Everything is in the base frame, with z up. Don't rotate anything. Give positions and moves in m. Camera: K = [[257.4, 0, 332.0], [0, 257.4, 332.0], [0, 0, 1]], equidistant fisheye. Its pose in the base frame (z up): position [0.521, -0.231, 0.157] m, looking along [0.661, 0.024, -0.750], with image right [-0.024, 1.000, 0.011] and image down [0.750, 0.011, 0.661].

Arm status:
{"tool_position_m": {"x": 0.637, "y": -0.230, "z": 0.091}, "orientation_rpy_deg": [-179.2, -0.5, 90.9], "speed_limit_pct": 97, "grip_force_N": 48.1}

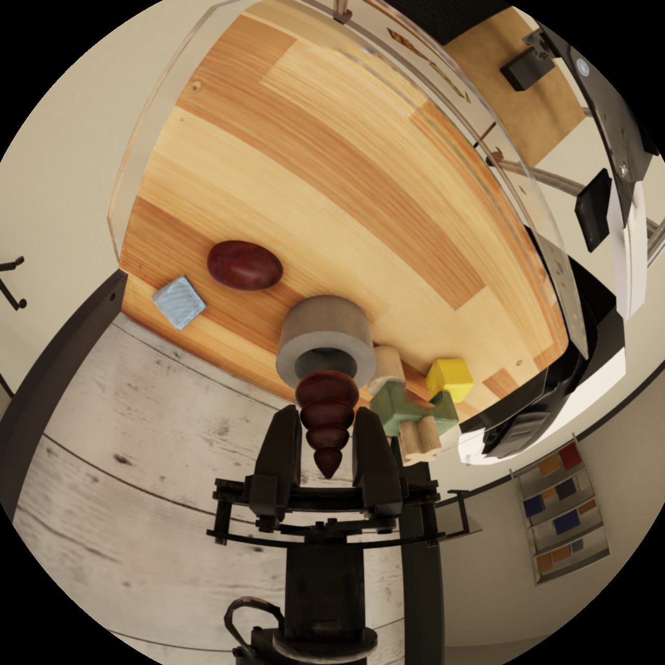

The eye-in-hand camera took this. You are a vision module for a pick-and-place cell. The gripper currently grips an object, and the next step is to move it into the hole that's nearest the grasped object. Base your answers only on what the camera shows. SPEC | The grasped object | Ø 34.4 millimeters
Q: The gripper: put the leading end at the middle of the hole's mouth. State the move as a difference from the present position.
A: {"x": 0.007, "y": -0.001, "z": -0.017}
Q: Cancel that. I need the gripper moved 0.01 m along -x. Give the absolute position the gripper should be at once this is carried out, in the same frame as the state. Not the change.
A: {"x": 0.627, "y": -0.230, "z": 0.091}
